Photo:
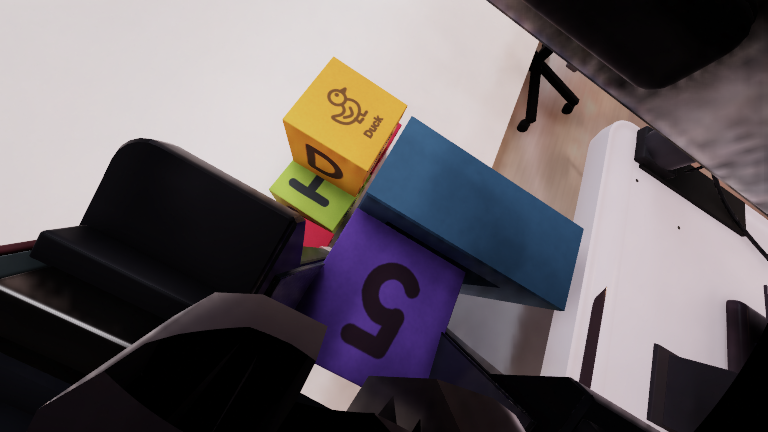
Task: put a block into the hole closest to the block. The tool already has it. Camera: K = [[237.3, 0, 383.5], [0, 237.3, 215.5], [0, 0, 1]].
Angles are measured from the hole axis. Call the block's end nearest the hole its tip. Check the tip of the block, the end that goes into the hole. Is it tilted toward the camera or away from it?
Away from it

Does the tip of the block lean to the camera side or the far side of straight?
It leans to the far side, by 4.2°.

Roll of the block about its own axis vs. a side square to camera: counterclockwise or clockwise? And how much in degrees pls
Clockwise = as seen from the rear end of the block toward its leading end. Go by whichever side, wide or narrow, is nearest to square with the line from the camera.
Clockwise, 12.4°
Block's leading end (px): (393, 250)
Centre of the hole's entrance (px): (419, 258)
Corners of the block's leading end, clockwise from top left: (357, 206), (466, 272), (415, 277), (341, 234)
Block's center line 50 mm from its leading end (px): (339, 358)
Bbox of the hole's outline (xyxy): [364, 220, 500, 287]
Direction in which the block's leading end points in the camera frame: [0.44, -0.81, 0.38]
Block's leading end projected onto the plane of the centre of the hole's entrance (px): (395, 245)
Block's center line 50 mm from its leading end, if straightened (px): (339, 355)
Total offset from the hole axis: 13.1 mm
